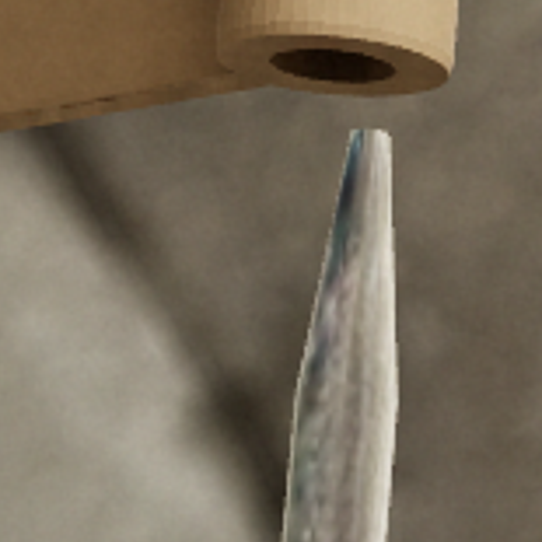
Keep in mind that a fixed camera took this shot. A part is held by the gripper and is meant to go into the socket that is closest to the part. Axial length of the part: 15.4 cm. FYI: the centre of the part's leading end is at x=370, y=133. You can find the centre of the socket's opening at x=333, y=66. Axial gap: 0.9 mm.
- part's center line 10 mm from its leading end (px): x=353, y=320
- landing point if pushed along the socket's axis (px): x=371, y=117
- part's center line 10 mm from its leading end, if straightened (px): x=353, y=321
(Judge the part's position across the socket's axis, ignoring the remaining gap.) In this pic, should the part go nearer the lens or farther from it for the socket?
Nearer
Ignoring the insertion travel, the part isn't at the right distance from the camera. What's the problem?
It's too far from the camera.
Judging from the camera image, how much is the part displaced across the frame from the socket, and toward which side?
2.2 mm toward the right
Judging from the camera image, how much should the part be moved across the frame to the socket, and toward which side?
2.2 mm toward the left
